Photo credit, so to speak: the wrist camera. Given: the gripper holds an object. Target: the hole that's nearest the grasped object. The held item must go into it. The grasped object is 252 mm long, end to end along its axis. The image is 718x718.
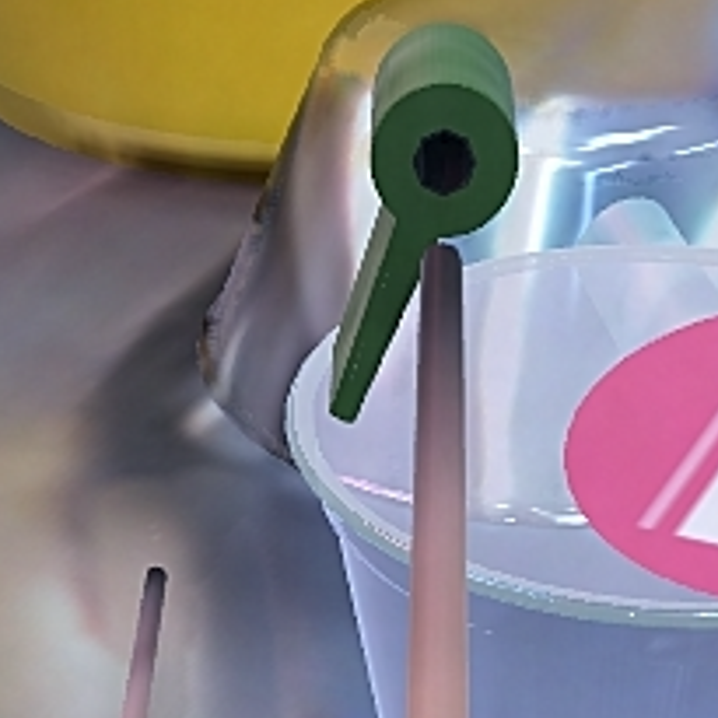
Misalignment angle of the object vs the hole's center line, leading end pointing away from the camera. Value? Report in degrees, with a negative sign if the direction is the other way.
-5.2

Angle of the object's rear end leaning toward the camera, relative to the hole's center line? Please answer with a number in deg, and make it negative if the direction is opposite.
-5.2

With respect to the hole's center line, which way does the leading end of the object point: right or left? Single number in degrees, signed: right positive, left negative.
+1.0

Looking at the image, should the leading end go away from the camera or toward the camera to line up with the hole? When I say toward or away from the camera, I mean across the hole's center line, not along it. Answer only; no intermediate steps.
toward

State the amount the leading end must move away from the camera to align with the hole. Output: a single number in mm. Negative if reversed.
-5.5
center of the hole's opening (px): [444, 162]
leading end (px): [441, 262]
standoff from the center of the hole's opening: 13.8 mm
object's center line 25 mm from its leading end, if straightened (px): [444, 365]
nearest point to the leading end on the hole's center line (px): [445, 211]
